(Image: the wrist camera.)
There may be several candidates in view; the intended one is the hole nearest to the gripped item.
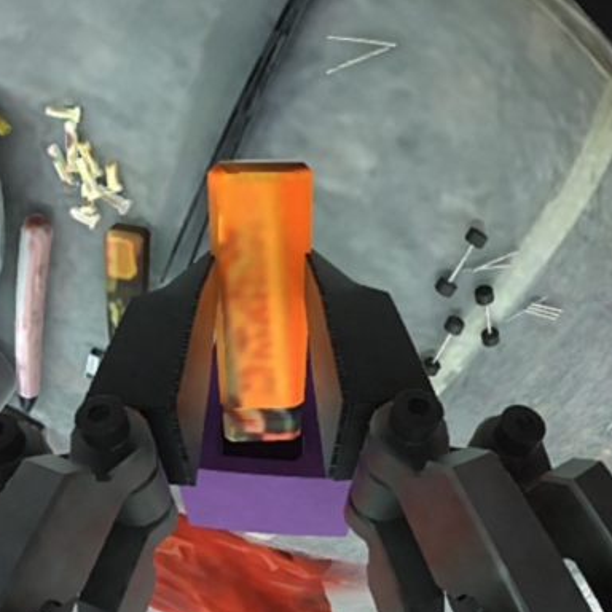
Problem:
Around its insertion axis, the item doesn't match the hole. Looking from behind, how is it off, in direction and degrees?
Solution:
Counter-clockwise by 8°

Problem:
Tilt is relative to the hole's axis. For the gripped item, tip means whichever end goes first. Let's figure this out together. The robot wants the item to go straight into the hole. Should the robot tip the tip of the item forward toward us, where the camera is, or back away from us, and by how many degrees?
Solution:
Back away from us, 6 degrees.
